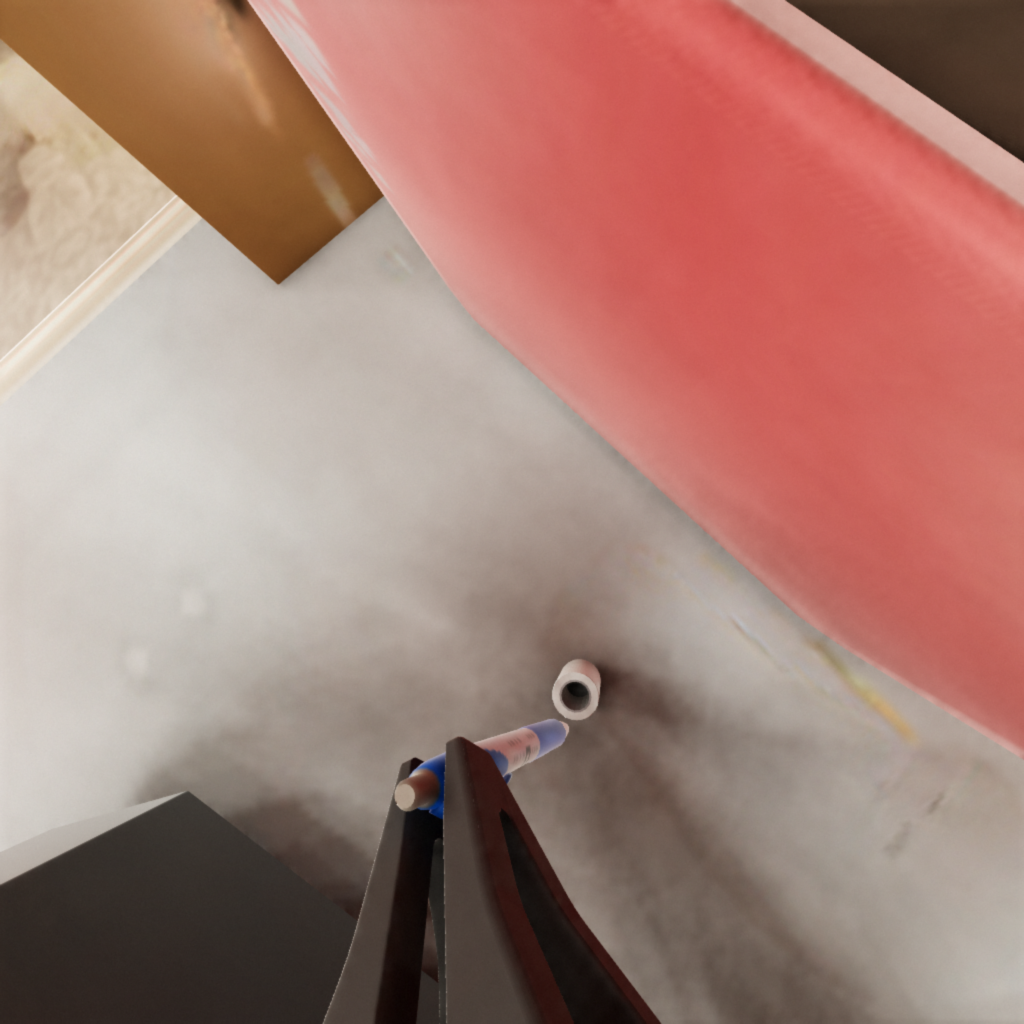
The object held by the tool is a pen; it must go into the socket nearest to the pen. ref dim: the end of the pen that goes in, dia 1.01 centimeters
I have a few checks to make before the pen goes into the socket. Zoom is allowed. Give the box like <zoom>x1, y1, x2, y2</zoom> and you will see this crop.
<zoom>520, 670, 640, 790</zoom>
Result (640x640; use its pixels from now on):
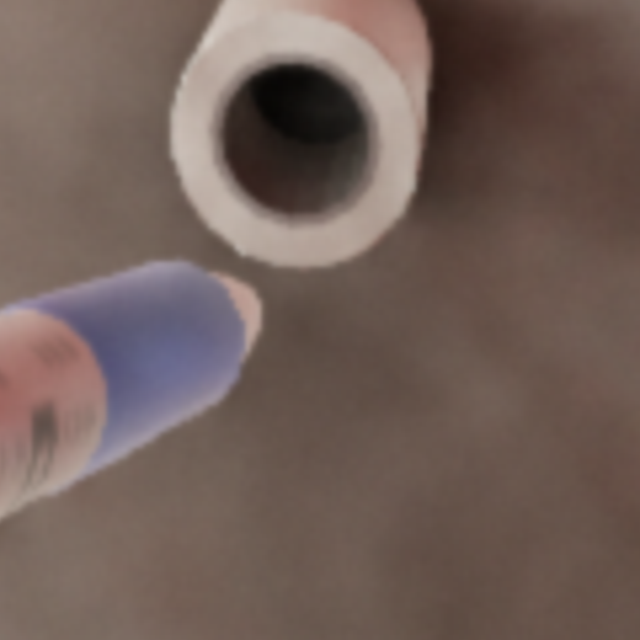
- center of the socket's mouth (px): (295, 139)
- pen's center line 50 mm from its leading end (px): (73, 383)
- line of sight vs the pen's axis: 12.6 degrees
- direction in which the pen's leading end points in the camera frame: [0.29, 0.29, 0.91]
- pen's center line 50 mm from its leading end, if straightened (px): (162, 544)
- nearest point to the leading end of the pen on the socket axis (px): (273, 211)
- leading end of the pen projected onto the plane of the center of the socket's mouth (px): (260, 228)

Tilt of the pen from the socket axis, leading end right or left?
right

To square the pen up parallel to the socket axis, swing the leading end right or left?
left

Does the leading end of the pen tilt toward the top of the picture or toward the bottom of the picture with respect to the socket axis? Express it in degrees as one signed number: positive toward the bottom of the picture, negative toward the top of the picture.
10.0

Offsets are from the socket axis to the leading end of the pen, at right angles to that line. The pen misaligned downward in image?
Yes

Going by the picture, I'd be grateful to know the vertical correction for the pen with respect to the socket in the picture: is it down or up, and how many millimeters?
Up, 7.7 mm
